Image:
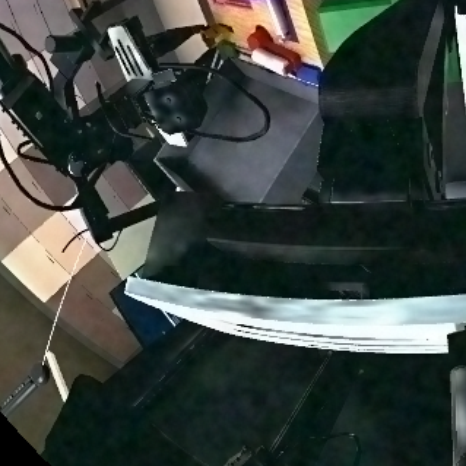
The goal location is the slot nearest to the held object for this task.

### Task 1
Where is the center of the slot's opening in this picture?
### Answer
(225, 28)

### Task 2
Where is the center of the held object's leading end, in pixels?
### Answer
(222, 28)

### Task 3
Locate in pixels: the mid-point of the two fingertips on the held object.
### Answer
(208, 37)

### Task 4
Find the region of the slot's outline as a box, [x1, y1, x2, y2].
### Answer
[217, 22, 234, 33]

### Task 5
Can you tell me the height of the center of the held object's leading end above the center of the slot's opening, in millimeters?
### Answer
1.8 mm

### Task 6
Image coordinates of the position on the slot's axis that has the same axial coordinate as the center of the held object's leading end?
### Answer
(224, 28)

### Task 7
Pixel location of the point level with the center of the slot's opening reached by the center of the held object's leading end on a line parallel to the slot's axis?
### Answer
(224, 28)

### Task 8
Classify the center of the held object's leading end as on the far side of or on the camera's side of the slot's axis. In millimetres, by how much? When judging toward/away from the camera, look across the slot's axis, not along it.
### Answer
Unclear from this view: probably between 9.0 mm to the camera's side and 12.0 mm to the far side. A closer look or another angle would help.

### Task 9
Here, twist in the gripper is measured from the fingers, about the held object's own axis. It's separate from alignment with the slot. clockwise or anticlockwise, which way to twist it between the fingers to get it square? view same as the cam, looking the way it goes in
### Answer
anticlockwise

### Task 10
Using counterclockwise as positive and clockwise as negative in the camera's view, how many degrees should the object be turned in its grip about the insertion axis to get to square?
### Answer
+13.2°
